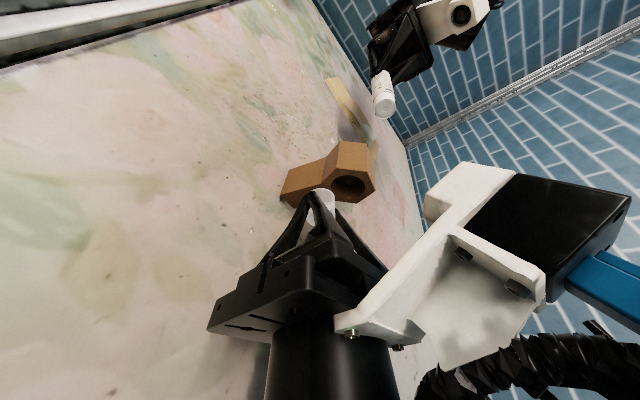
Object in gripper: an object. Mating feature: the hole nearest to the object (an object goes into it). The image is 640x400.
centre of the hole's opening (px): (347, 187)
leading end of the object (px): (321, 198)
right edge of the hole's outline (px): (364, 189)
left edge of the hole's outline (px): (330, 185)
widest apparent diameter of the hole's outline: 34 px
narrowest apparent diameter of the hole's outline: 23 px
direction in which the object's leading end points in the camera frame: [0.02, -0.72, 0.70]
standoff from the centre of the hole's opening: 7 mm
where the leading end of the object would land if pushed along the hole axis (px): (322, 192)

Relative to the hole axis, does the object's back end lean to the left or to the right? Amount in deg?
7° right

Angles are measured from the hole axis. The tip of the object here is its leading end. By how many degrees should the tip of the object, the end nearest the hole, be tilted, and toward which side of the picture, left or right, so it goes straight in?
7° to the right

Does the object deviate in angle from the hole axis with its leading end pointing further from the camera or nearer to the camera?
further

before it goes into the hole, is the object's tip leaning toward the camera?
no

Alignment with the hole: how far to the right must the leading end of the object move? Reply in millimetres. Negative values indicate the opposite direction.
23

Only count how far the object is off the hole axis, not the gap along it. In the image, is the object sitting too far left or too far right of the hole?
Left

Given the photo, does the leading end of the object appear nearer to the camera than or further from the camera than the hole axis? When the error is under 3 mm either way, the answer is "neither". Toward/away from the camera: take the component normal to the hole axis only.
further
